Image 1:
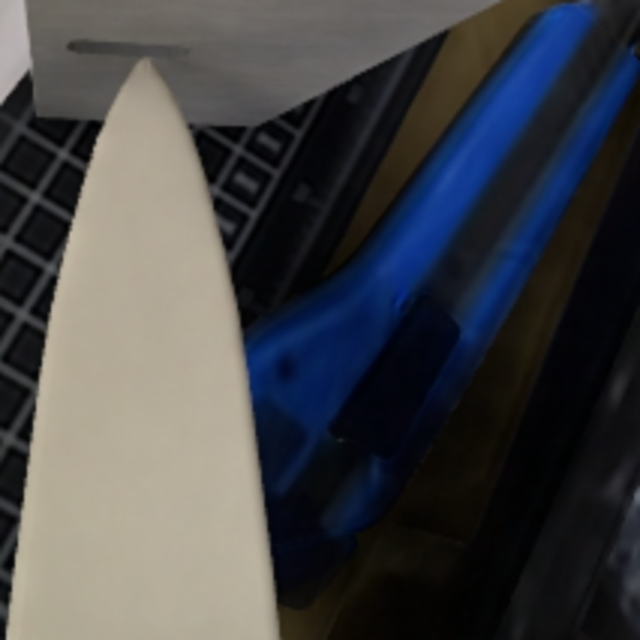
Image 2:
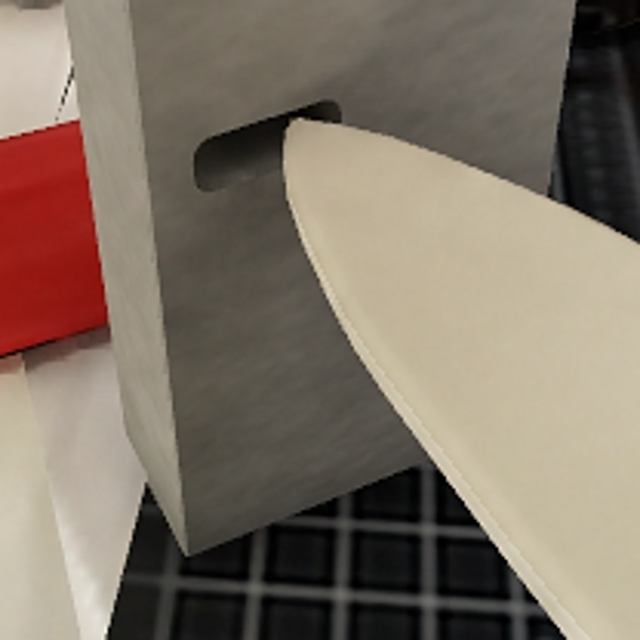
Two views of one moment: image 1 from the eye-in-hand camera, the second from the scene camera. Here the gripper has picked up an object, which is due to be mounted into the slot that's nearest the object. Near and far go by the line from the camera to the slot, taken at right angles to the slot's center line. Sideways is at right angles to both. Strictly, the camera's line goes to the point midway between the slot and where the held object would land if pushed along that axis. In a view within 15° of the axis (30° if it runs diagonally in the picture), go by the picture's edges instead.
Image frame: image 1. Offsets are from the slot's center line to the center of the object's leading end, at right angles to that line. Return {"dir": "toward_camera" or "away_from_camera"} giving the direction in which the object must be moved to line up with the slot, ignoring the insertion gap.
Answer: {"dir": "away_from_camera"}
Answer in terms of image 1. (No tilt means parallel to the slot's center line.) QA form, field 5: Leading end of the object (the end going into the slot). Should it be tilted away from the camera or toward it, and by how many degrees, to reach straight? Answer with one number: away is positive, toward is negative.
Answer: -13°
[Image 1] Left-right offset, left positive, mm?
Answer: -2 mm
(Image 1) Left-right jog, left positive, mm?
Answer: 2 mm
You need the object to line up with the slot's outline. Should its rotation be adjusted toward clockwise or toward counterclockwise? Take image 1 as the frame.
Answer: It should be adjusted toward clockwise.
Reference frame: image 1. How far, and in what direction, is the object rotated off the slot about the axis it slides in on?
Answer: 8 degrees counterclockwise
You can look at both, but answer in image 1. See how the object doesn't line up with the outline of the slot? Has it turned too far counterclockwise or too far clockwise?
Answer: counterclockwise
